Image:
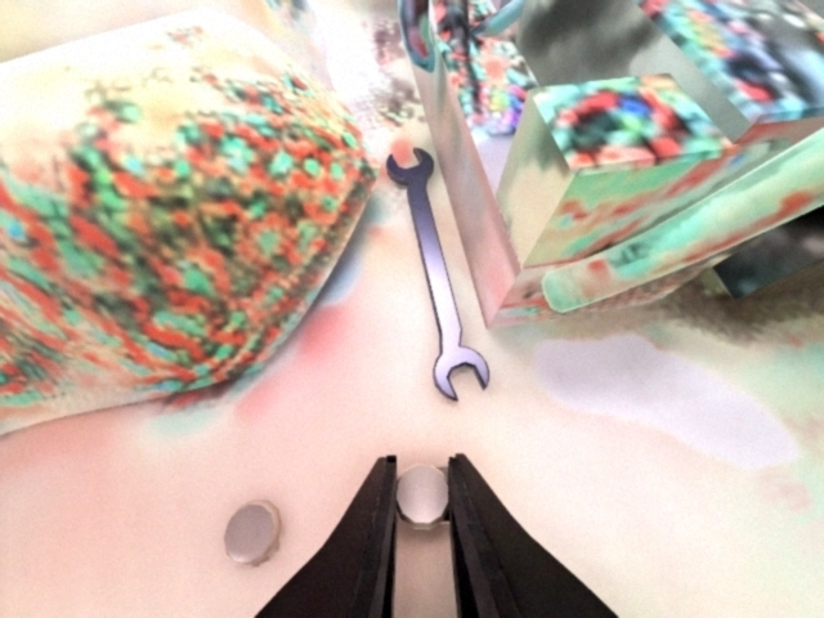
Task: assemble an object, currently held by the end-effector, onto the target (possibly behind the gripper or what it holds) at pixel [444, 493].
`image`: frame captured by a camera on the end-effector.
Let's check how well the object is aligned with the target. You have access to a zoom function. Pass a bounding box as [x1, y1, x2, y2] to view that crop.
[350, 400, 530, 580]
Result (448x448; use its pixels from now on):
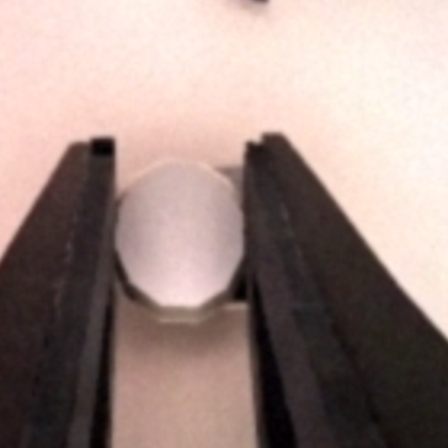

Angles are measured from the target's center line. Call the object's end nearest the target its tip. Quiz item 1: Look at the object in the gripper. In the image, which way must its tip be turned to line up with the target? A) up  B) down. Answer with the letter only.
A

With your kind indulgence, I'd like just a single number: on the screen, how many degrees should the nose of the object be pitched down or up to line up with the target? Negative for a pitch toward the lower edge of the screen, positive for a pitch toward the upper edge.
+22°

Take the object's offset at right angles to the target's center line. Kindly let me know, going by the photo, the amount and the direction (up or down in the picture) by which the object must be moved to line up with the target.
Up, 1 mm

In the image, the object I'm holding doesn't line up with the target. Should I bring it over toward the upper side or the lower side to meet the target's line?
upper
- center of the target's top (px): (234, 231)
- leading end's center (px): (179, 243)
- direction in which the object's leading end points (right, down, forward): [0.01, 0.73, 0.68]
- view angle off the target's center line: 8 degrees

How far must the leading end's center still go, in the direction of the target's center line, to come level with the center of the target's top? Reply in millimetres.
Hard to tell from nearly end-on: probably 2 to 14 mm. A look from the side would settle it.
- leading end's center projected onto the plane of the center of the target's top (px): (178, 237)
